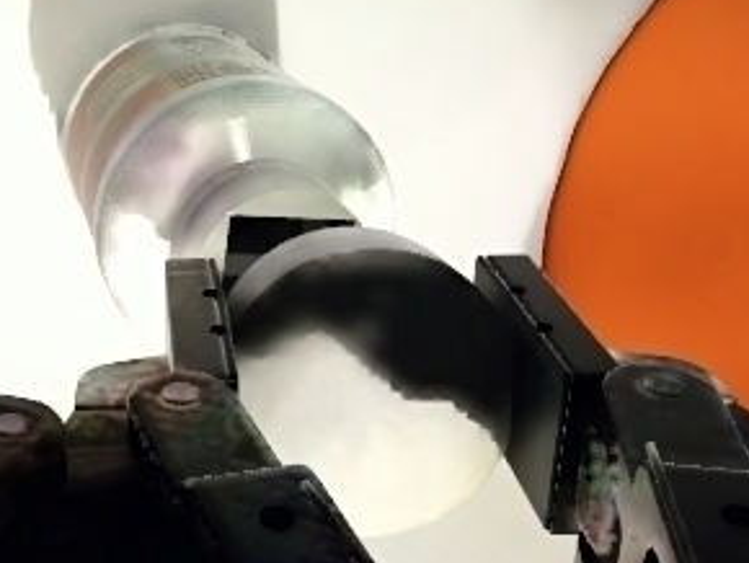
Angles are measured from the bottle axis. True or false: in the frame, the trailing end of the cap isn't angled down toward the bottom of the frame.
True
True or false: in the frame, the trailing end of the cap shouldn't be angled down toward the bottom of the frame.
False
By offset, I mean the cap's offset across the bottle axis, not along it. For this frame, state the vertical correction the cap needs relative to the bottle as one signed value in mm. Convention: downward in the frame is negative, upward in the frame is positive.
+1 mm
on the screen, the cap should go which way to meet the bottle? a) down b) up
b
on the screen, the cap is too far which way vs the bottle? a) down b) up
a
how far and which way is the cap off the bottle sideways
1 mm right
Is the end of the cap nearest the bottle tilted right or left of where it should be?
right
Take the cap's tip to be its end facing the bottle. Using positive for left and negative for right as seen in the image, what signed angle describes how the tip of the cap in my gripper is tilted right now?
-8°
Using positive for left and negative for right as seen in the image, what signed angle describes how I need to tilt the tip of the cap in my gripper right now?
8°
